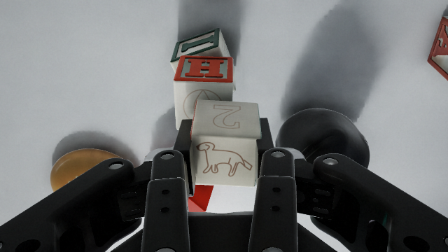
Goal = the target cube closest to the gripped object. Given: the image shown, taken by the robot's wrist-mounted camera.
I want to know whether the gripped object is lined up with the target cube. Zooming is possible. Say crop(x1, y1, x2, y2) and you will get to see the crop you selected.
crop(130, 30, 290, 190)
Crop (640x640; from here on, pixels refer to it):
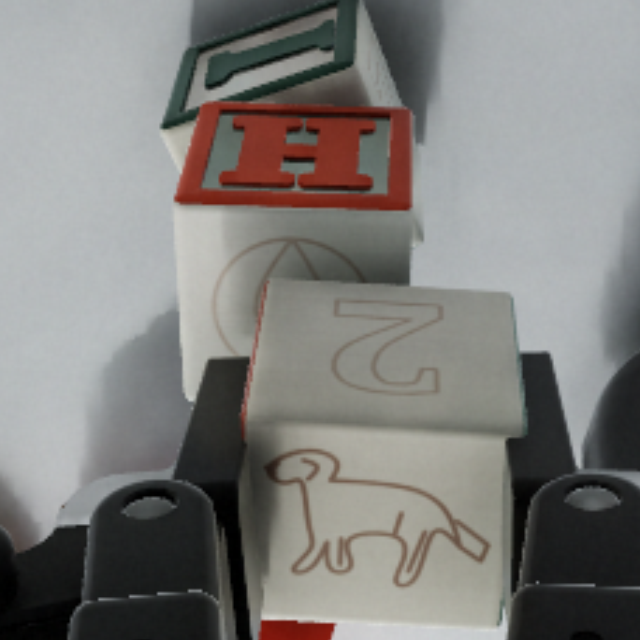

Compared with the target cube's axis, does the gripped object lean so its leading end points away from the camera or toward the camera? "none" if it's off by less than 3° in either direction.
none

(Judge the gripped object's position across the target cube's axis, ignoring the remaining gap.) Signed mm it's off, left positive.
-12.1 mm

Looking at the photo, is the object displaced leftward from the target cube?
No

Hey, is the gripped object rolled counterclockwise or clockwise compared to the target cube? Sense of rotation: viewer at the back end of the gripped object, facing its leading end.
Clockwise

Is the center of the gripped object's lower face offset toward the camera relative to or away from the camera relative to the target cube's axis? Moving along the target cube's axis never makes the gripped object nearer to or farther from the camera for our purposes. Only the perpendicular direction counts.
Away

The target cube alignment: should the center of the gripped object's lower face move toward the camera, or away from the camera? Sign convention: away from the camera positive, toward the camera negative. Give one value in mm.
-7.3

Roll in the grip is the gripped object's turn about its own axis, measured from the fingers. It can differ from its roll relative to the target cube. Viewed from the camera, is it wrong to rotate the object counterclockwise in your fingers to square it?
No

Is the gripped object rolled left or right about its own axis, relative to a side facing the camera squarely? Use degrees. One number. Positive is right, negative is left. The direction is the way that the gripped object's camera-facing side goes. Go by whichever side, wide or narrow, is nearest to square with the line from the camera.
2

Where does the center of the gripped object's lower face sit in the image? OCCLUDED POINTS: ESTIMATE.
[382, 381]

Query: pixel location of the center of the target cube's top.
[293, 311]

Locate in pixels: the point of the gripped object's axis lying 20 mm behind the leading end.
[380, 473]

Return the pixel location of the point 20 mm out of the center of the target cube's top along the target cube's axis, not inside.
[282, 401]

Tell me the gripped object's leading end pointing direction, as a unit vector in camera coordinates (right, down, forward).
[0.02, -0.54, 0.84]

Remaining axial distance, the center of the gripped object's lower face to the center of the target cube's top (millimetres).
3.8 mm

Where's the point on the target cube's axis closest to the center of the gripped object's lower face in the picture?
[291, 327]

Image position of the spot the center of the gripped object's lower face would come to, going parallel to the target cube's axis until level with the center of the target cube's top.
[382, 364]

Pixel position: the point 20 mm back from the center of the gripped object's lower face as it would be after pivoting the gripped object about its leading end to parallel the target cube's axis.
[380, 477]
